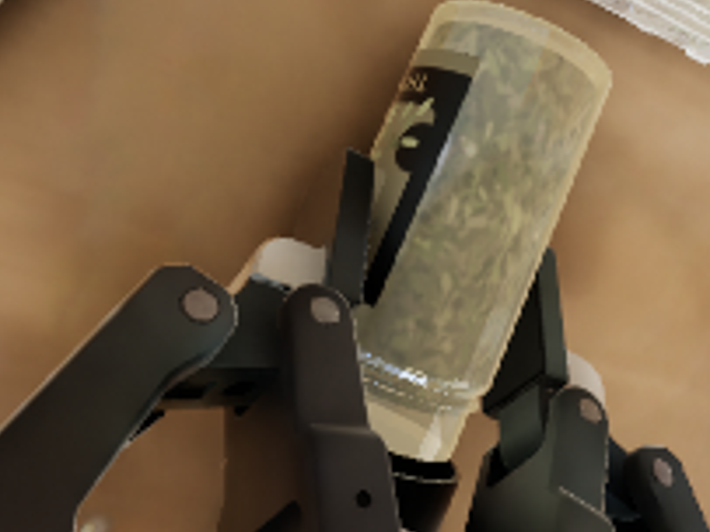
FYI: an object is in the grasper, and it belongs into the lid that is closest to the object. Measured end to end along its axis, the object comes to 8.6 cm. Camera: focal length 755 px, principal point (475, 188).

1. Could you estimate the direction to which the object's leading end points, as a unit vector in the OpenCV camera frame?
[-0.38, 0.92, -0.12]
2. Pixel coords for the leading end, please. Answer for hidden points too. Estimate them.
(366, 419)
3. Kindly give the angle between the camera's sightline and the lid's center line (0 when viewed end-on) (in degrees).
78°
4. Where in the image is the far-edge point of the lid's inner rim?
(365, 414)
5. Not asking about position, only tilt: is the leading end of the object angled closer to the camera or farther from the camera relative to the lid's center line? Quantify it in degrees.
farther, 1°
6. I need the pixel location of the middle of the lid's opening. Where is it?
(357, 433)
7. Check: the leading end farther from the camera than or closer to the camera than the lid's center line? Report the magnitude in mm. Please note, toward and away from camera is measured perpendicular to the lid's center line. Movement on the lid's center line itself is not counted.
Unclear from this view: somewhere between 2.0 mm closer and 12.0 mm farther. A closer look or another angle would help.
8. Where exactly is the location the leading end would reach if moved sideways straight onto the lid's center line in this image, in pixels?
(362, 421)
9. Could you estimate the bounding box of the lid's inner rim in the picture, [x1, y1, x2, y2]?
[257, 392, 454, 480]
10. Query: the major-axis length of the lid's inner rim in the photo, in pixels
211 px
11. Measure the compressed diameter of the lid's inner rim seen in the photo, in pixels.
45 px
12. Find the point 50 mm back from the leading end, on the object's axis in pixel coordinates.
(460, 195)
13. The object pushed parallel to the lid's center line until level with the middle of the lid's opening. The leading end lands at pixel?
(361, 430)
